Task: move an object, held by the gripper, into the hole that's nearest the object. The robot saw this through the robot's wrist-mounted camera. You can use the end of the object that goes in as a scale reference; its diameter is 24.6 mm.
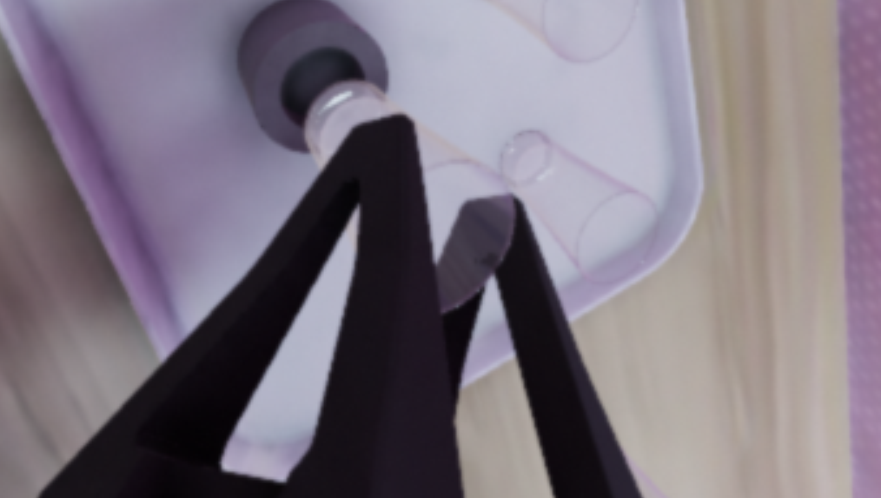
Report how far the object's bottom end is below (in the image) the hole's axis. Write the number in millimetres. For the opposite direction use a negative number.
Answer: 2.7
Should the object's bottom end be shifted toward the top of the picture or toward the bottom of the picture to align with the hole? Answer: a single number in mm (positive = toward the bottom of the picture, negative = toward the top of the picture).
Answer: -2.7
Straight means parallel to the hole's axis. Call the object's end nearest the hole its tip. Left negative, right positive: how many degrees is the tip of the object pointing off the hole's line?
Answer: -2°
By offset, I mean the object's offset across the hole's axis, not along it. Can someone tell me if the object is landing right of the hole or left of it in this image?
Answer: It's landing right of it.
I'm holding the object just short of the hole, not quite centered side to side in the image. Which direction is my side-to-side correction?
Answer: Leftward.
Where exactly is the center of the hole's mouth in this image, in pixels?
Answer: (323, 89)
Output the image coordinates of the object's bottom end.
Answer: (345, 119)
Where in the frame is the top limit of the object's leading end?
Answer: (344, 78)
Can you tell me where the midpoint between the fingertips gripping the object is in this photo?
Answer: (440, 162)
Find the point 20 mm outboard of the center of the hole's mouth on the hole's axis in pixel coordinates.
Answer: (345, 119)
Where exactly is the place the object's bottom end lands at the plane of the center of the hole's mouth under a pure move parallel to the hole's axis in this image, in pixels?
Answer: (329, 96)
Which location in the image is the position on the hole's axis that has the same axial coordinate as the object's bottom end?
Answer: (339, 111)
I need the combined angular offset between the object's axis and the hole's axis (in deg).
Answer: 2
